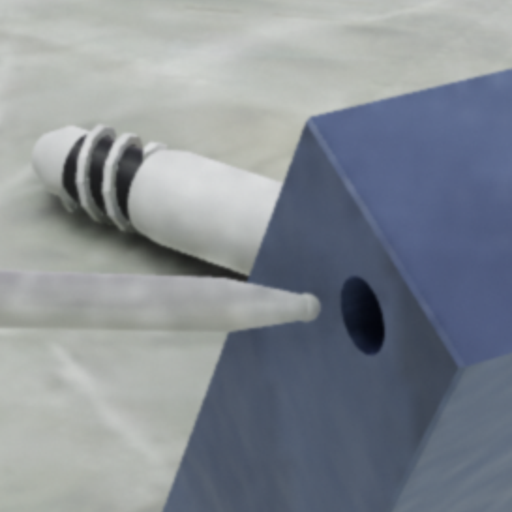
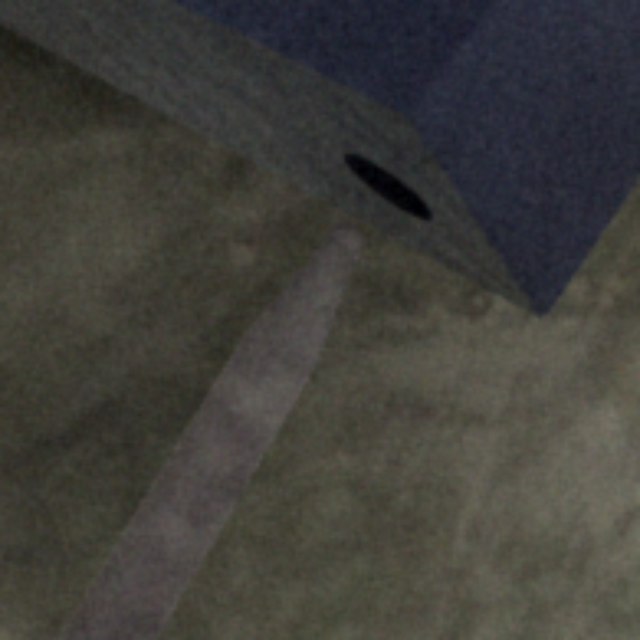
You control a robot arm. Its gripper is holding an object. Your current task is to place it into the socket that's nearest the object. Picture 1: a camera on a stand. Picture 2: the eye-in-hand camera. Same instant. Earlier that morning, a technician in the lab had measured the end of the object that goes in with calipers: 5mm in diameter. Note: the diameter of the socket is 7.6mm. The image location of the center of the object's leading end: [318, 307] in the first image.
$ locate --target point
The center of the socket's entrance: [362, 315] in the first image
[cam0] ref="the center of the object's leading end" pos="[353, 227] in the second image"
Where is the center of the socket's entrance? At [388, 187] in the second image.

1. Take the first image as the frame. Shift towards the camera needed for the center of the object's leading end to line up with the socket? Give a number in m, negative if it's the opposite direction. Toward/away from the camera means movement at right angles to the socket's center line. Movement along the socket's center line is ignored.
0.000
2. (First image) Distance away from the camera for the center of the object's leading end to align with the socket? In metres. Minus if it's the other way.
0.000
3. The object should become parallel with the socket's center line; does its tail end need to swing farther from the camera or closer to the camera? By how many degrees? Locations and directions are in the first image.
6° farther
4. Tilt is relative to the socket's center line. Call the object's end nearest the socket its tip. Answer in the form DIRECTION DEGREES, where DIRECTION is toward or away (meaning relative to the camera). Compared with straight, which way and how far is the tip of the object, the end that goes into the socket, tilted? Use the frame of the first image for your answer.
away 6
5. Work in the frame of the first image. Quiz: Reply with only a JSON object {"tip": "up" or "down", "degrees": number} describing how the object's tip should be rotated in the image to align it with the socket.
{"tip": "up", "degrees": 14}
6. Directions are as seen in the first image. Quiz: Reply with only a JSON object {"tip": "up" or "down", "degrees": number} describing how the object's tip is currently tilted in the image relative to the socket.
{"tip": "down", "degrees": 14}
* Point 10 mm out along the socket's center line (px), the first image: [269, 342]
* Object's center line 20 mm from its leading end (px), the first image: [126, 302]
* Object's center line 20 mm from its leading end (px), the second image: [204, 477]
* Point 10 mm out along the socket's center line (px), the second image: [304, 302]
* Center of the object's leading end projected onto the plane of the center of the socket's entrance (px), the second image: [388, 180]
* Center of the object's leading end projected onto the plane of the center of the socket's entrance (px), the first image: [356, 297]
